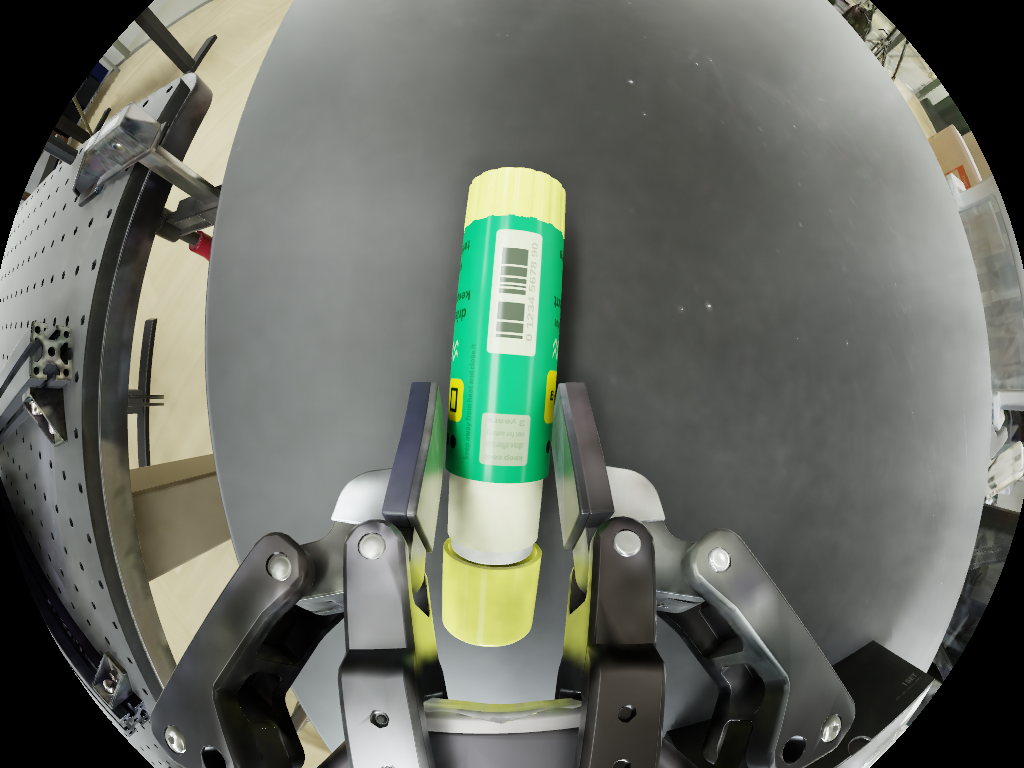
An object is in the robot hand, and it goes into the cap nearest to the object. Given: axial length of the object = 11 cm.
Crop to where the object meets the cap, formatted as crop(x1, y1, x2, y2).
crop(310, 220, 810, 720)
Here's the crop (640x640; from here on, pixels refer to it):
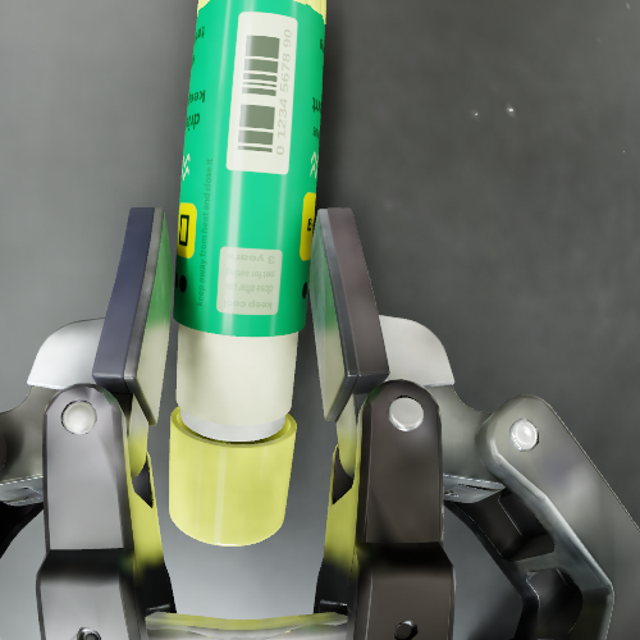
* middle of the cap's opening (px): [233, 419]
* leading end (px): [232, 418]
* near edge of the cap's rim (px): [231, 444]
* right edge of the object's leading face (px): [284, 421]
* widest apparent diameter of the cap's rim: 113 px
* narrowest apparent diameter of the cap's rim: 44 px
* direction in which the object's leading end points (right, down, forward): [-0.07, 1.00, 0.00]
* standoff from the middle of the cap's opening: 1 mm
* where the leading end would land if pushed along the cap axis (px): [232, 423]

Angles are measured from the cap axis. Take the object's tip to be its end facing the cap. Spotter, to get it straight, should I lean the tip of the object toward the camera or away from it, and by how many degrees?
Toward the camera, 2°

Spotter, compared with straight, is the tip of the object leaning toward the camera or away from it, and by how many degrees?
Away from the camera, 2°

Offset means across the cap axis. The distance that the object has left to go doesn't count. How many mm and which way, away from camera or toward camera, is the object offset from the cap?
3 mm toward the camera.

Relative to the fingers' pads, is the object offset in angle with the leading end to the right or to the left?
left

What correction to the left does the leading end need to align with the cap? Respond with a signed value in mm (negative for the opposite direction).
0
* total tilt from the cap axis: 2°
